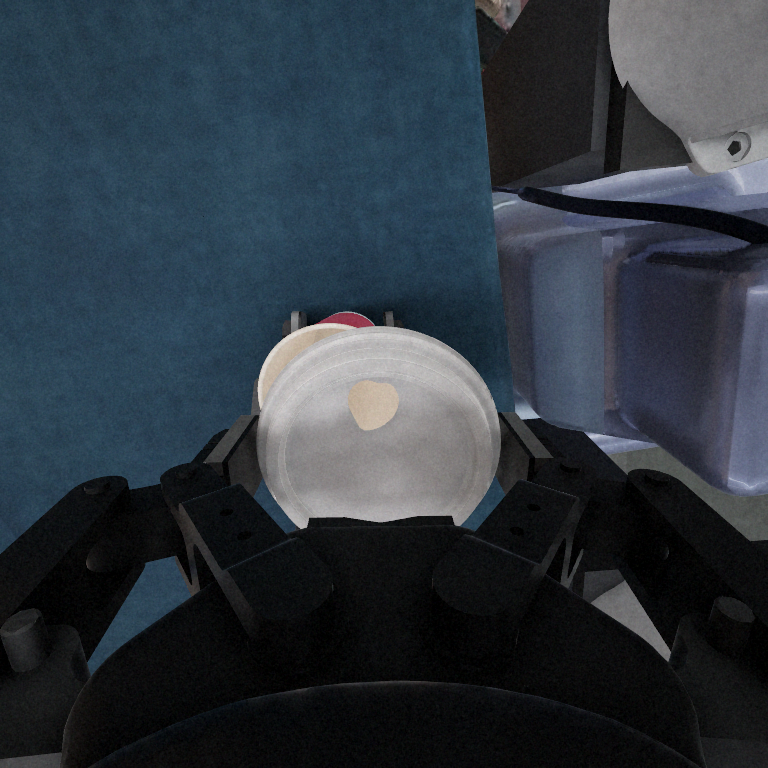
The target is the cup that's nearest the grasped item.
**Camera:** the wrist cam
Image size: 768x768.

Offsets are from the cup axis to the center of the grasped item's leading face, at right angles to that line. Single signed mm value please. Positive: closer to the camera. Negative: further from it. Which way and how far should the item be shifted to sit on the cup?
-17
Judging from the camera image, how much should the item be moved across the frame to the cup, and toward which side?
22 mm toward the left
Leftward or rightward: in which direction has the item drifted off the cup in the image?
Rightward
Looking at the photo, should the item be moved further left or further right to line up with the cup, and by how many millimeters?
Further left, 22 mm
